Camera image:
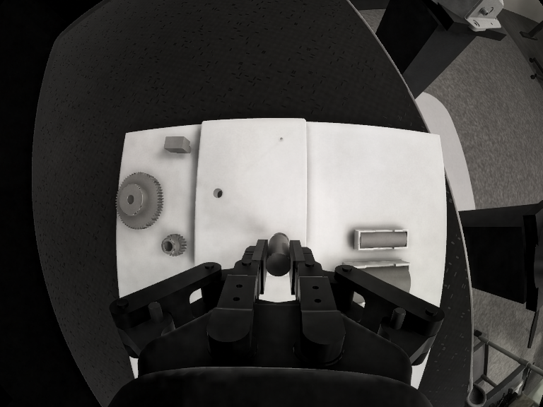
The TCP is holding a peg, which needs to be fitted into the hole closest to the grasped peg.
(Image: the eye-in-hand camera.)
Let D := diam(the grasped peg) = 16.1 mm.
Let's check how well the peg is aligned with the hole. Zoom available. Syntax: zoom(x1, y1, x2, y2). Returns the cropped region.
zoom(210, 190, 310, 290)
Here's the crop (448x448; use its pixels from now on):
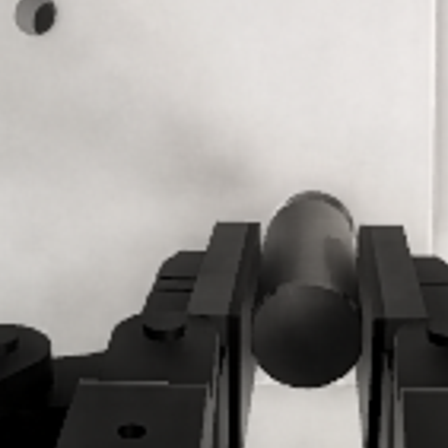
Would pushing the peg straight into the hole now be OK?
Not yet. Tilt the peg's back end 10° up in the image, pivoting on its leading end. Then guide it straight in.
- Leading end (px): [309, 241]
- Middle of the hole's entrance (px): [311, 233]
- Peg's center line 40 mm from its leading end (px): [307, 314]
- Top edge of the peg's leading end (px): [309, 198]
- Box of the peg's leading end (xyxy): [264, 198, 353, 283]
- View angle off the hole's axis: 5°
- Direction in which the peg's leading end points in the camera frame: [0.04, -0.09, 0.99]
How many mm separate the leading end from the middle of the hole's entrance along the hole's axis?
Can't tell exactly from nearly end-on: about 4 to 26 mm. A look from the side would help.
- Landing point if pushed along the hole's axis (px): [311, 232]
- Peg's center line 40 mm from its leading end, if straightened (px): [301, 268]
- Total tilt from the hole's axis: 10°
